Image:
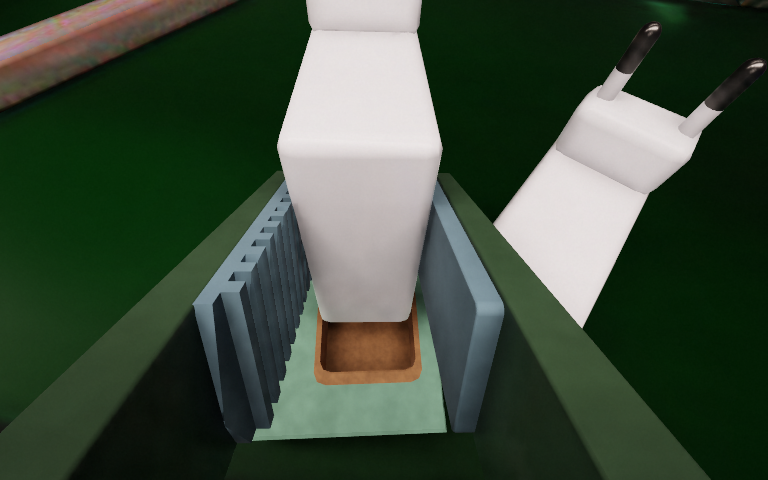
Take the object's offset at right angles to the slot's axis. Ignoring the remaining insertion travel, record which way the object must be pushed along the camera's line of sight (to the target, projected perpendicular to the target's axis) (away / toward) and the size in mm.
Toward, 9 mm

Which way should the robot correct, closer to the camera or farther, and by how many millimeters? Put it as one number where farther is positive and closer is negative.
-9 mm

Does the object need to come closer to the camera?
Yes.

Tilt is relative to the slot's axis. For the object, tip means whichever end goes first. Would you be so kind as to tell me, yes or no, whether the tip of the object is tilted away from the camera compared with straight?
No

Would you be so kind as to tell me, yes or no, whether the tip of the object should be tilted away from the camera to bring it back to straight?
Yes

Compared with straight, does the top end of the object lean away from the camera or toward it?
away
